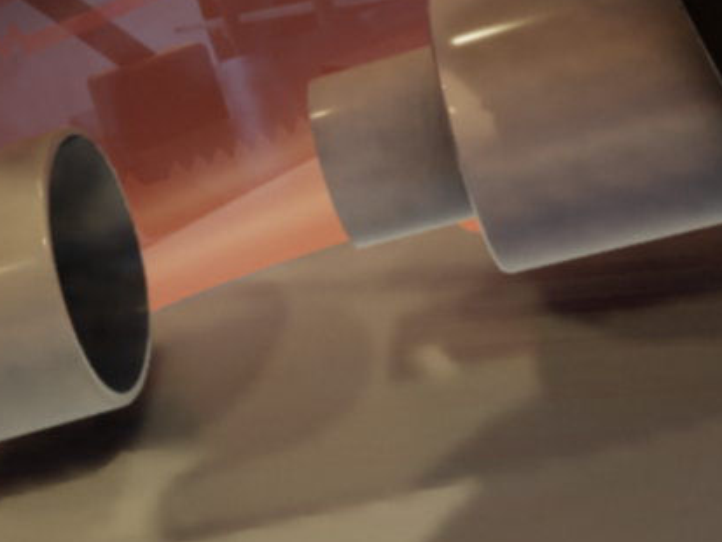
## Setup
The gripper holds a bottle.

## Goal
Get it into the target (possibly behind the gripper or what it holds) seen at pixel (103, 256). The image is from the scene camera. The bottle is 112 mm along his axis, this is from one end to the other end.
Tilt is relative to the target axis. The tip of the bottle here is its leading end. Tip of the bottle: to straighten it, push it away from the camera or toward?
Toward
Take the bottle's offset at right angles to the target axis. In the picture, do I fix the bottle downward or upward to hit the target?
Fix it downward in the picture.
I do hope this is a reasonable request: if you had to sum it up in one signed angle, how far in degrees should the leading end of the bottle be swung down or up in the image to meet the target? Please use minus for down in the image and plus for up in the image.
-2°
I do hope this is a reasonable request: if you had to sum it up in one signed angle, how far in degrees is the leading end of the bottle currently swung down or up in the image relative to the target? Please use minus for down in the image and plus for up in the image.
+2°
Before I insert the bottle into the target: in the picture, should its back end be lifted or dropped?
Lifted
